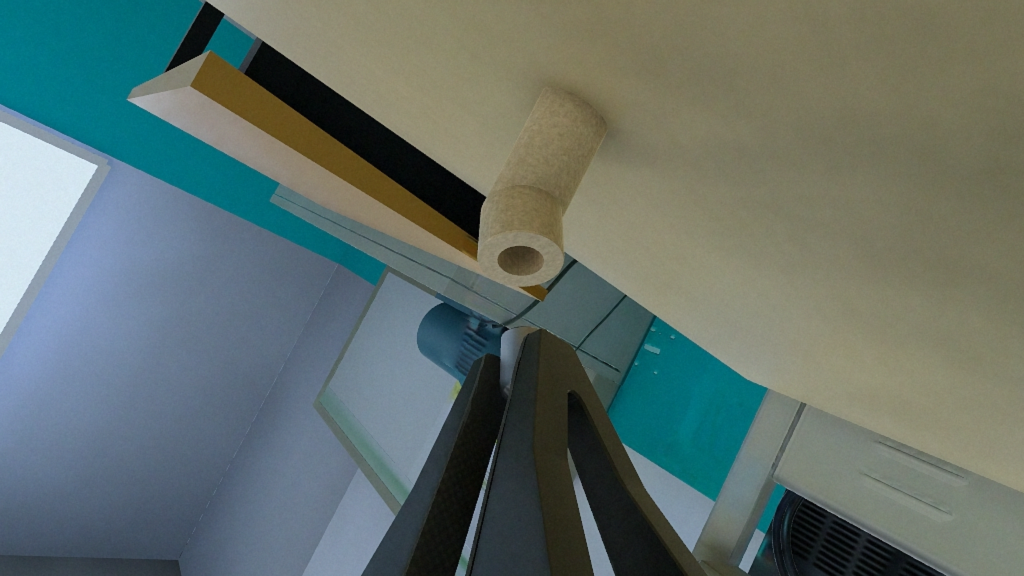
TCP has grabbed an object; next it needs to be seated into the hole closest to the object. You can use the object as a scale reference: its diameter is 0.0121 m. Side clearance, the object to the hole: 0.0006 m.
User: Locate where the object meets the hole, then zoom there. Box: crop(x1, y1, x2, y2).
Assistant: crop(400, 170, 600, 370)
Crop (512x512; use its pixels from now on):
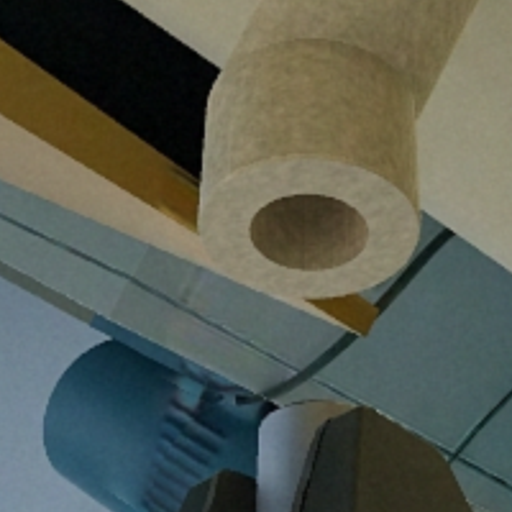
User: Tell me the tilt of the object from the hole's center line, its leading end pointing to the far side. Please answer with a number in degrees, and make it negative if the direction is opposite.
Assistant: -0.5
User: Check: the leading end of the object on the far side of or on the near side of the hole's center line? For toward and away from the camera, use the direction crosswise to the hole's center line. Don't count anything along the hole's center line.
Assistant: near side
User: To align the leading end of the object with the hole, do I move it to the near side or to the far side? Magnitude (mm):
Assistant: far side, 4 mm
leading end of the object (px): (321, 427)
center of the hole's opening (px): (309, 233)
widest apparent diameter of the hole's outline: 120 px
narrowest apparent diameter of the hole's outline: 76 px
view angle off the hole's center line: 50.8°
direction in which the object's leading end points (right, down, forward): [0.01, -0.81, 0.58]
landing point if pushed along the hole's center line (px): (323, 209)
